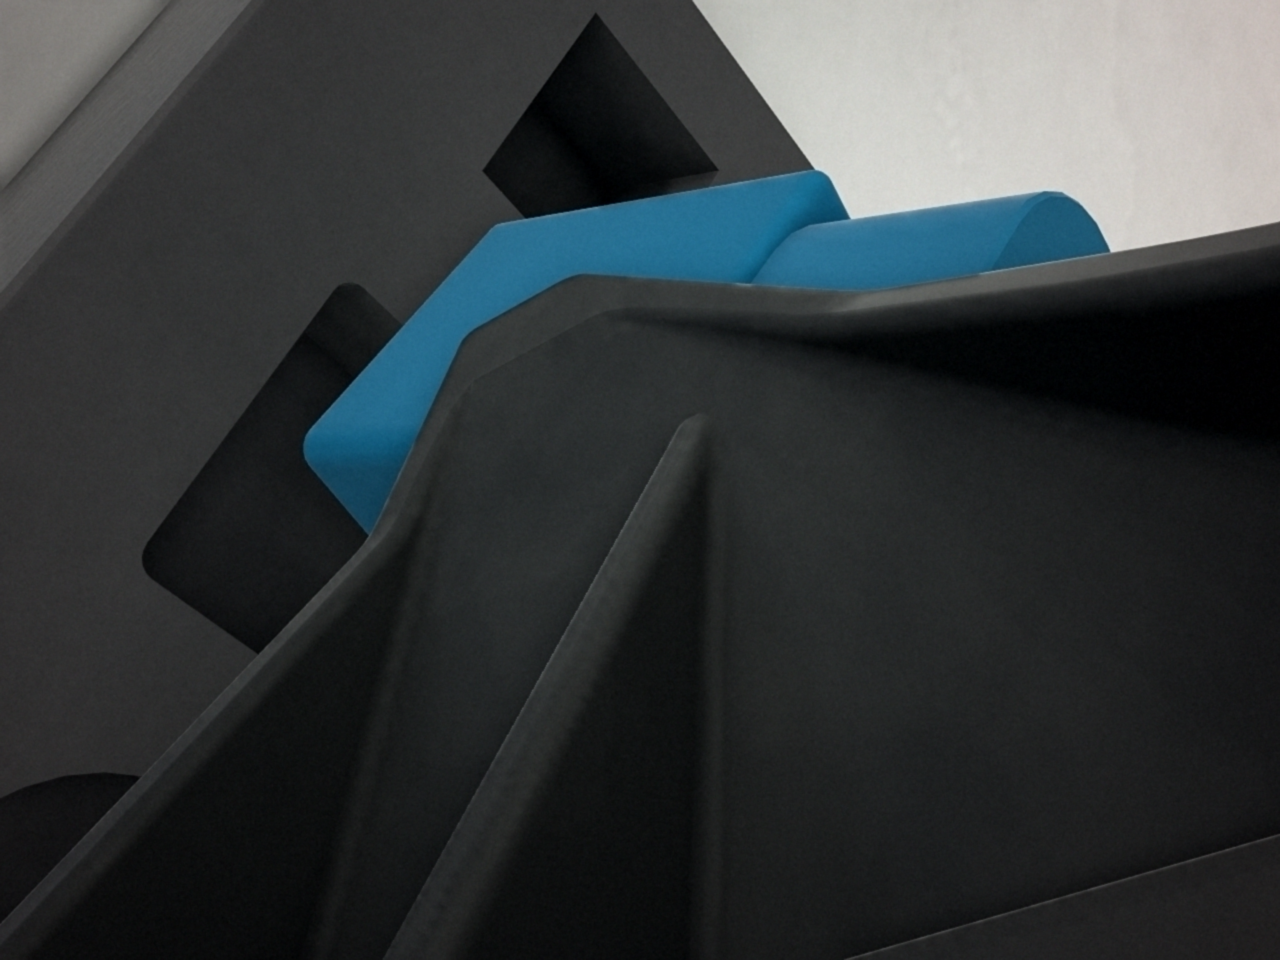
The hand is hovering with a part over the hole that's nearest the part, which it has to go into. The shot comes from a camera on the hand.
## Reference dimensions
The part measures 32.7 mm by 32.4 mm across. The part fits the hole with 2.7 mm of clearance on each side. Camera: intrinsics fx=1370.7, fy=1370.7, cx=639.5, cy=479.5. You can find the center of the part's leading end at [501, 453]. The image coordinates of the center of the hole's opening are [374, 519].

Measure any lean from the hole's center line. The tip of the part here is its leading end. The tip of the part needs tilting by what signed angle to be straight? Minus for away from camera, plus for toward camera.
-5°

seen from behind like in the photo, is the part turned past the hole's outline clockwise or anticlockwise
clockwise

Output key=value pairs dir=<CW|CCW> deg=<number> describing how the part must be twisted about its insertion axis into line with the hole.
dir=CCW deg=9

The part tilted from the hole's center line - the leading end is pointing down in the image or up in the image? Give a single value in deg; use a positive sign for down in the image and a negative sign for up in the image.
+3

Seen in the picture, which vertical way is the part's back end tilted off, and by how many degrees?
Up, 3°

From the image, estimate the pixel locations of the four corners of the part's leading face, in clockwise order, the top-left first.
[502, 214], [664, 458], [500, 692], [291, 447]

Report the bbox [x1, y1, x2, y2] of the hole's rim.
[131, 272, 568, 755]

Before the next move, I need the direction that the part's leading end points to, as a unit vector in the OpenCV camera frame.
[-0.72, 0.00, 0.70]

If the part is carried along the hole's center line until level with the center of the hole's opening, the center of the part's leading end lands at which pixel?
[377, 447]
